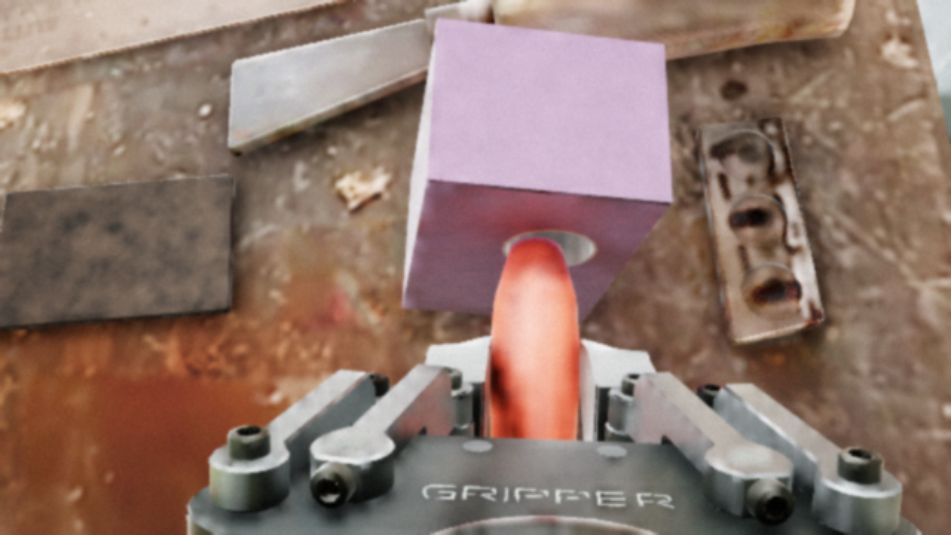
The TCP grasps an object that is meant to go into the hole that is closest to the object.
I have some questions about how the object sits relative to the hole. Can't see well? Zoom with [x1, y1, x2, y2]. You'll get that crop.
[340, 70, 760, 490]
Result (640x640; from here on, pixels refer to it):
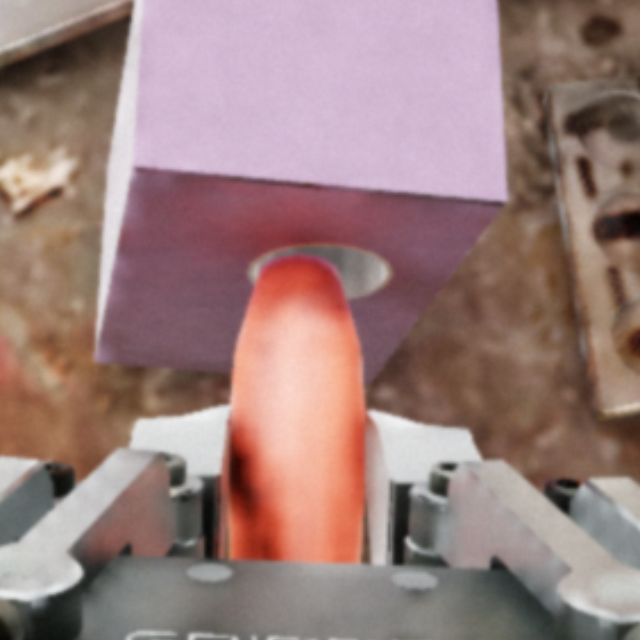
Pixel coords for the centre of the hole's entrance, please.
(319, 274)
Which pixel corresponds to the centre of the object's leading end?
(299, 275)
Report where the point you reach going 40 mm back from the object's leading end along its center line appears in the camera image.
(296, 490)
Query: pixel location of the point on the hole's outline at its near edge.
(320, 245)
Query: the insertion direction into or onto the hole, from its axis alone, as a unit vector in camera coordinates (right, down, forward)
[0.04, -0.92, 0.38]
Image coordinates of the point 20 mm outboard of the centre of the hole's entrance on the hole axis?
(319, 377)
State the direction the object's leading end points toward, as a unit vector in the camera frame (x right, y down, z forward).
[0.05, -0.85, 0.52]
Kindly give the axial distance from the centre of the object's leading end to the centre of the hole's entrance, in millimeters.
6 mm
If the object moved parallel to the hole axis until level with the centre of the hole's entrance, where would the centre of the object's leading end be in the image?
(299, 244)
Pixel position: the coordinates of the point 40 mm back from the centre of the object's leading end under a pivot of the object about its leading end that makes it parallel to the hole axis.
(296, 502)
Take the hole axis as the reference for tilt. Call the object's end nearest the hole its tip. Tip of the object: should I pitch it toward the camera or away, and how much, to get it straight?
Toward, 9°
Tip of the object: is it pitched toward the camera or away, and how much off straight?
Away, 9°
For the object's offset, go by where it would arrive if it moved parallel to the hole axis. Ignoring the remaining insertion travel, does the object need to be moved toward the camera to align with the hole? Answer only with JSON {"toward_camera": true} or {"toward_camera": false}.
{"toward_camera": false}
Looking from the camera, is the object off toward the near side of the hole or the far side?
Near side
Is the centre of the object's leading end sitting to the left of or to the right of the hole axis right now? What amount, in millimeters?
Left, 4 mm
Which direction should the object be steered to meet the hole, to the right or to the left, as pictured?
It should be steered to the right.
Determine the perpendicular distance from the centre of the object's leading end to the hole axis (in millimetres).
13 mm
